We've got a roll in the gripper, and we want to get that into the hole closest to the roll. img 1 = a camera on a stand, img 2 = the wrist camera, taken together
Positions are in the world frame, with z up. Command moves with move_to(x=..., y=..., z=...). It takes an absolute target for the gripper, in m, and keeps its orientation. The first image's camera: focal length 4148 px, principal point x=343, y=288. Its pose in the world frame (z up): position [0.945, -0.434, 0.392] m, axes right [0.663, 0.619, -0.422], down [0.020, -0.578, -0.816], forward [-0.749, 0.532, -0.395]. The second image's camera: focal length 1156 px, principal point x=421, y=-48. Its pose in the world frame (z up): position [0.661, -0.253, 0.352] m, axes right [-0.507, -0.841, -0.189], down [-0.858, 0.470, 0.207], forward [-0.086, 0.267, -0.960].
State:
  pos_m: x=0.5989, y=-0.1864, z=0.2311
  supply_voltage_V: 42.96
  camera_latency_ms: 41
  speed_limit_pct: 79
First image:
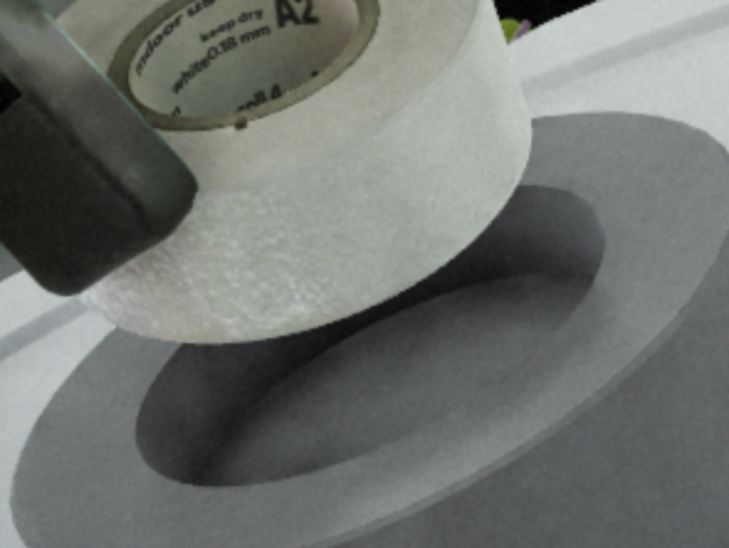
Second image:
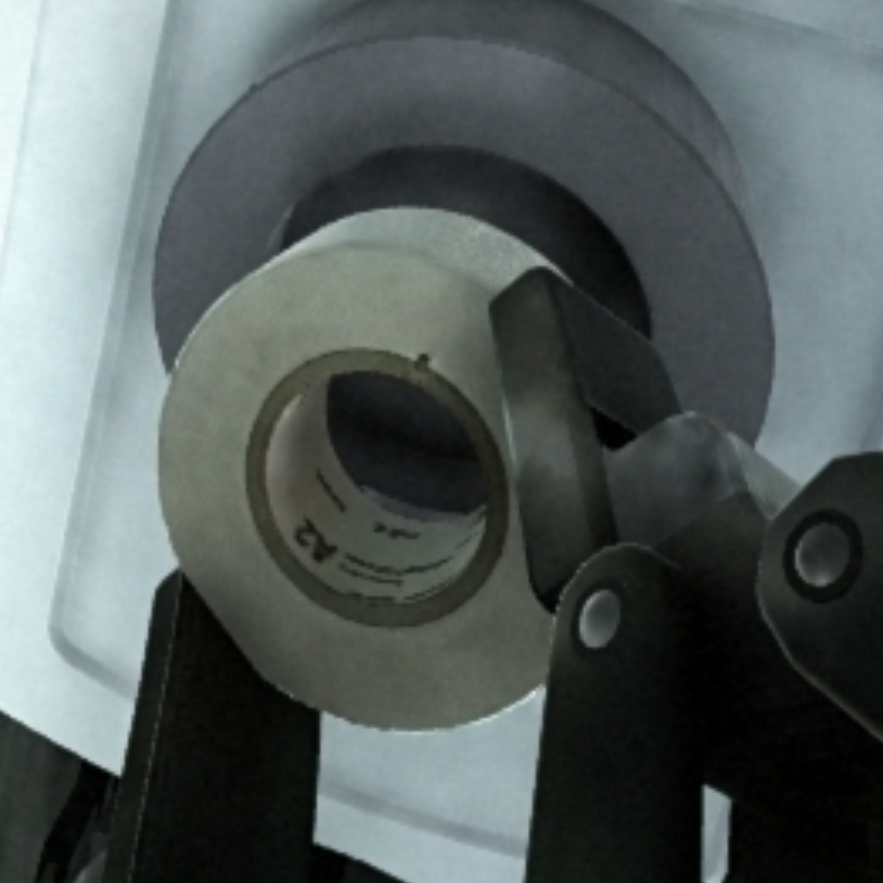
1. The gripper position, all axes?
x=0.5989, y=-0.1864, z=0.2311

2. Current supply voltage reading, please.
42.96 V

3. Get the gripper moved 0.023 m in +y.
move_to(x=0.5989, y=-0.1634, z=0.2311)

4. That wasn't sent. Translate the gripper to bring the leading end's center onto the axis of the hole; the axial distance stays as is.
move_to(x=0.5996, y=-0.1871, z=0.2311)
